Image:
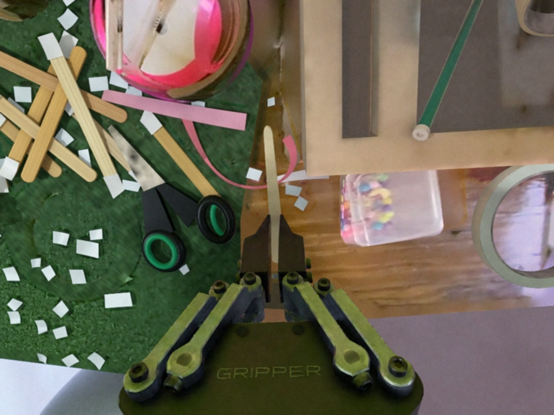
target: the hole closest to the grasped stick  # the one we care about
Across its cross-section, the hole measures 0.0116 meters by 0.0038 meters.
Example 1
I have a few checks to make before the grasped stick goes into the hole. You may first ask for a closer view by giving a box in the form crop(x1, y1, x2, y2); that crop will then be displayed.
crop(230, 210, 330, 310)
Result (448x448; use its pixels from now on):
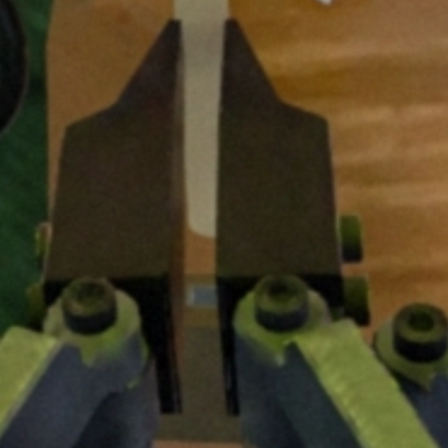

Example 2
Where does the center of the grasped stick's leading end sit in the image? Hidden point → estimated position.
(220, 233)

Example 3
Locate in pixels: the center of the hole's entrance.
(226, 296)

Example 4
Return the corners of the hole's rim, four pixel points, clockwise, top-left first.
(192, 286), (262, 288), (261, 307), (190, 304)

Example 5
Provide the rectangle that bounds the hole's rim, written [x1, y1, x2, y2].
[190, 286, 262, 307]

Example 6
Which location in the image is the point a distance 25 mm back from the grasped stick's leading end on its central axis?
(212, 134)

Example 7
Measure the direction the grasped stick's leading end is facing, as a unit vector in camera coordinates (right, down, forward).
[0.05, 0.70, 0.72]

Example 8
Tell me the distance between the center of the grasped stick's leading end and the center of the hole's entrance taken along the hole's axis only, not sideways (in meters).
0.0136

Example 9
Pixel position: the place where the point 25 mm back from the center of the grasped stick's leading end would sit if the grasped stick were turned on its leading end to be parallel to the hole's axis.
(210, 122)

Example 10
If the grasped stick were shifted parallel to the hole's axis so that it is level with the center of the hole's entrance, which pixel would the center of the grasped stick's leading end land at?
(225, 287)

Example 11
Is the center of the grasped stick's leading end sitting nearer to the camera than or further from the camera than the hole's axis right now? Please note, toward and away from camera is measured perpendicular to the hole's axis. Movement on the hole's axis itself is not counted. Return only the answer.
Further

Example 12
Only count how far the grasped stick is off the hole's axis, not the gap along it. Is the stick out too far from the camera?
Yes

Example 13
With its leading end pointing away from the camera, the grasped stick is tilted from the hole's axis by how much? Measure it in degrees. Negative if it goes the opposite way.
5

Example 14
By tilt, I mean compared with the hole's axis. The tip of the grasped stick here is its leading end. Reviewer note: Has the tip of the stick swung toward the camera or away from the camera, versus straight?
The tip has swung 5° away from the camera.

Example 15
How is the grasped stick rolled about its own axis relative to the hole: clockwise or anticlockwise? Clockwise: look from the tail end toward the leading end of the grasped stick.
Anticlockwise

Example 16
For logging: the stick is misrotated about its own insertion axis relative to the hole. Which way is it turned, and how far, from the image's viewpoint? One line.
counterclockwise 6 degrees

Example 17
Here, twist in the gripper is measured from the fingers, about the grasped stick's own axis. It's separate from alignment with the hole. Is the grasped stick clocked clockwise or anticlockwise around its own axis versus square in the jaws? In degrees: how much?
0 degrees
